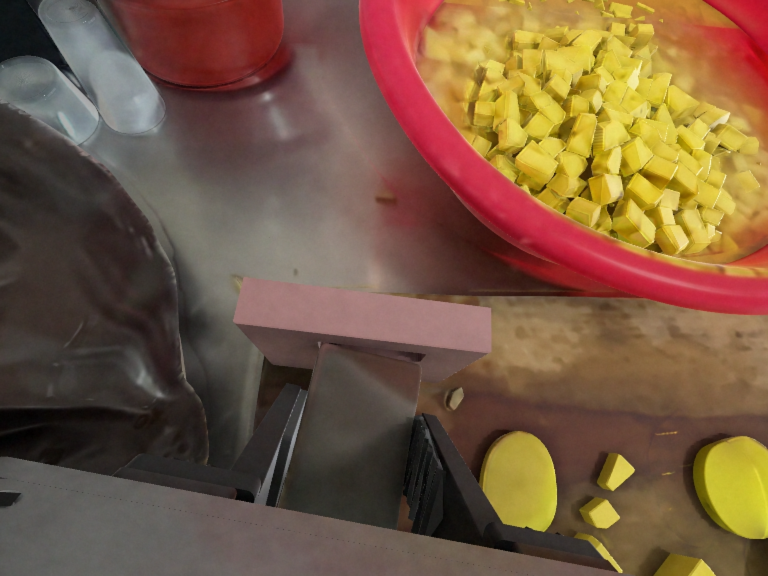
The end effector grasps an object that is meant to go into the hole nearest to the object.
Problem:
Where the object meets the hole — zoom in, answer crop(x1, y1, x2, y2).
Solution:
crop(240, 300, 480, 540)
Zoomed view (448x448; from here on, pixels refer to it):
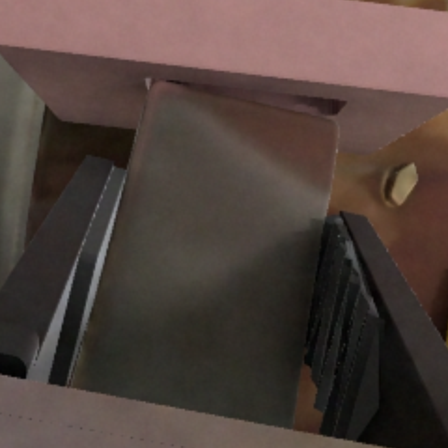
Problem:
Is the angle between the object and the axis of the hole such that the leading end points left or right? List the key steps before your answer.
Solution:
Leading end at [243, 105]
50 mm back along its center line: [198, 326]
If it were straight, that would be at [219, 328]
The difference has a component of 20.6 px left
At about 4.54 px/mm, that's 20.6 / 4.54 = 4.5 mm
Its back end leans asin(4.5 / 50) = 5° that way, so its leading end points right
Answer: right
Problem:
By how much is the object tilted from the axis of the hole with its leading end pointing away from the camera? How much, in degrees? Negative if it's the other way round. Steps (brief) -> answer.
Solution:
If it were straight, the object would be seen about 79° from end-on
It's seen about 75° from end-on
Its back end leans 79 - 75 = 4° toward the camera, so its leading end points away from the camera
Answer: 4
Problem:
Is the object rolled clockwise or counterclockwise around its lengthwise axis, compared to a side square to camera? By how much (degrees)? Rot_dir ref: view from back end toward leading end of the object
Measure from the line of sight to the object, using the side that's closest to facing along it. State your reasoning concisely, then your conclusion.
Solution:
Across its leading end, its midline runs from [152, 83] to [332, 127]
Square to the camera, that would run from [152, 87] to [335, 124]
So it's rolled about 9° clockwise
Answer: clockwise, 9°
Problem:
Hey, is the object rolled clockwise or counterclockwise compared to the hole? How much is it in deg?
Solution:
clockwise, 7°
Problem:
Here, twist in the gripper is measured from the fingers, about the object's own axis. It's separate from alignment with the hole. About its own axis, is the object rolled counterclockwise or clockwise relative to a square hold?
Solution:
clockwise
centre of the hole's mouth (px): [245, 97]
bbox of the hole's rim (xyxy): [144, 77, 350, 116]
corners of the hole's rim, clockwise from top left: [144, 77], [350, 101], [334, 116], [148, 94]
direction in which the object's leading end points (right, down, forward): [0.18, -0.89, 0.42]
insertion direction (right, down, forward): [0.09, -0.93, 0.36]
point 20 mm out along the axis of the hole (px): [236, 180]
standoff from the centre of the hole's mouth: 2.2 mm
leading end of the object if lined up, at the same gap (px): [244, 106]
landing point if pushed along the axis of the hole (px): [244, 97]
